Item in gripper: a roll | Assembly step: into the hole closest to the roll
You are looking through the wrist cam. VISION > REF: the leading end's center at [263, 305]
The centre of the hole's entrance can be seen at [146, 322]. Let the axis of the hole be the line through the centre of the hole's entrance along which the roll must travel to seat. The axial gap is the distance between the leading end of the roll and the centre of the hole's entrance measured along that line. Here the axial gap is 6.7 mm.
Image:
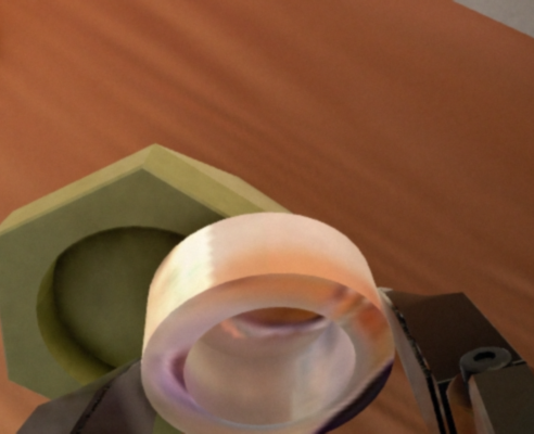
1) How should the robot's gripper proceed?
Swing the roll's tail end 8 degrees left and 8 degrees closer to the camera, pivoting on its leading end. Move the roll 25 mm left and 15 mm farther from the camera. Then guide it straight in.
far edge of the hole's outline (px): [133, 404]
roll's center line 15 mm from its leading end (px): [269, 356]
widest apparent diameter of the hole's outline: 218 px
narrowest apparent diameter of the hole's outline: 177 px
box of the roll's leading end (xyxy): [147, 212, 372, 380]
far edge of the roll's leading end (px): [240, 380]
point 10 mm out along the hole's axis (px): [137, 348]
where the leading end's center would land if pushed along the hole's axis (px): [263, 289]
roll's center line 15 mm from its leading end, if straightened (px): [261, 346]
